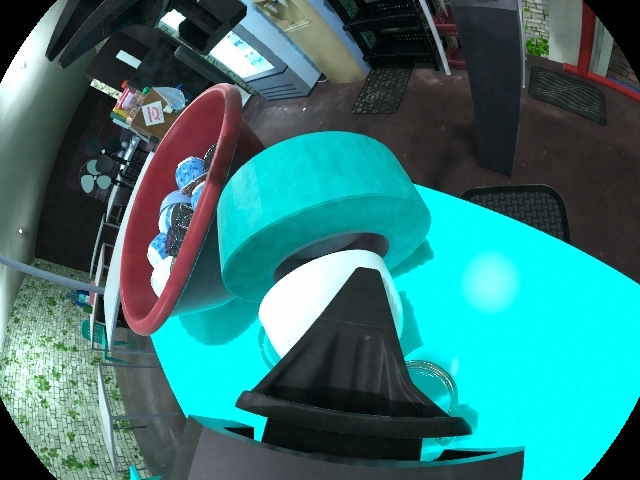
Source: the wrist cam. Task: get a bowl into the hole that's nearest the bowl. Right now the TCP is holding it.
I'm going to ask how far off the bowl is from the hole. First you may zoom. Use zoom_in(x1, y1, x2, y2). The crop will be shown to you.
zoom_in(140, 110, 450, 420)
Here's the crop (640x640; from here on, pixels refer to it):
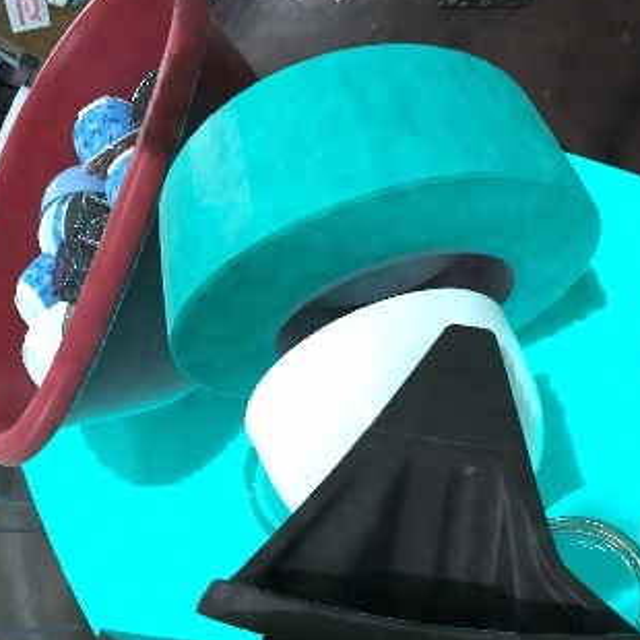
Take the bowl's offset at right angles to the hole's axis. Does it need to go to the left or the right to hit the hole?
right
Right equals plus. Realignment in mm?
11 mm
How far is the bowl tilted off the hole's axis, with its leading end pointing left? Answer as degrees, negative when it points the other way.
+8.7
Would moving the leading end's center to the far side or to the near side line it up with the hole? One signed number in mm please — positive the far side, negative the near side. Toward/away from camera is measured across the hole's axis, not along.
+15
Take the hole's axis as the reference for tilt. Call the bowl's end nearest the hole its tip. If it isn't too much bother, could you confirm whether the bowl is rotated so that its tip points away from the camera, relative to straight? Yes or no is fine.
Yes
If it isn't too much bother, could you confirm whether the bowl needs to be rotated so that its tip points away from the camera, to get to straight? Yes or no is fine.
No
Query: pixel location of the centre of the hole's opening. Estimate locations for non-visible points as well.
(398, 323)
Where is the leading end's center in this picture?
(382, 388)
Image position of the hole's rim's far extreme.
(406, 359)
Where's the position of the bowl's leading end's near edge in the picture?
(346, 312)
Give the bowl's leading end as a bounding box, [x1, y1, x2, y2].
[244, 286, 504, 458]
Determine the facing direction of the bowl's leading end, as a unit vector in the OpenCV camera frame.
[-0.38, -0.67, 0.64]
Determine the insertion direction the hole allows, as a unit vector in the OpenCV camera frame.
[-0.27, -0.84, 0.47]
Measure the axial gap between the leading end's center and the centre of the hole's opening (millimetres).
24 mm
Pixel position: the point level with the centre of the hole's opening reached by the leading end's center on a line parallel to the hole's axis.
(361, 317)
